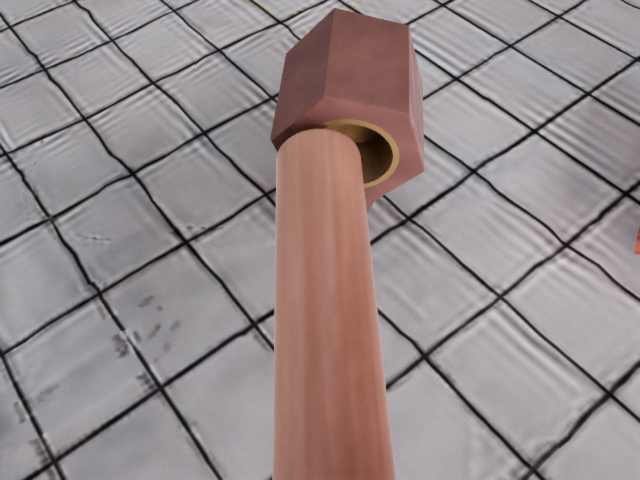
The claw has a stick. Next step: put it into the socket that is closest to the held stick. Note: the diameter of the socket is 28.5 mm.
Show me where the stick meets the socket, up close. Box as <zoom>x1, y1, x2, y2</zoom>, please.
<zoom>80, 40, 470, 430</zoom>
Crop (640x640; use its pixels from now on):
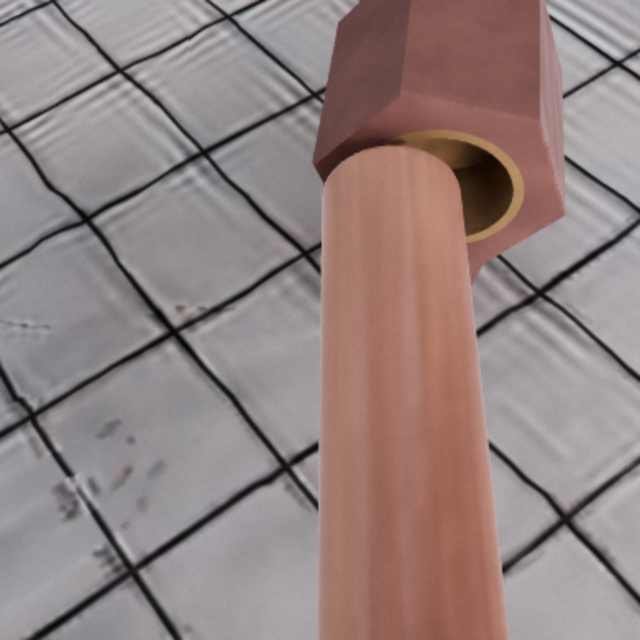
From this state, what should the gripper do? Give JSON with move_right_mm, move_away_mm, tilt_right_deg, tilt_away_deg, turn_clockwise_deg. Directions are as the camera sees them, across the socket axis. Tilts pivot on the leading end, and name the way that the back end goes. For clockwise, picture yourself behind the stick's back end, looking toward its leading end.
{"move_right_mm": 9.5, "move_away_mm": 4.8, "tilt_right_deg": -7, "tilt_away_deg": 2, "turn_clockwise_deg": 0}
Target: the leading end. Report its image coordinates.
(391, 193)
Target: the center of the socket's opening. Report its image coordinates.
(440, 191)
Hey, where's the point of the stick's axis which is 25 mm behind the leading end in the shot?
(396, 296)
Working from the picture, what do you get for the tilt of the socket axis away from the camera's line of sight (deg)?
47
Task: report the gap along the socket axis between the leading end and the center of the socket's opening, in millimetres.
6.2
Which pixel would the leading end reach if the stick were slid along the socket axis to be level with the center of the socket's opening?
(394, 170)
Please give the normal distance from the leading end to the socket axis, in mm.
10.6
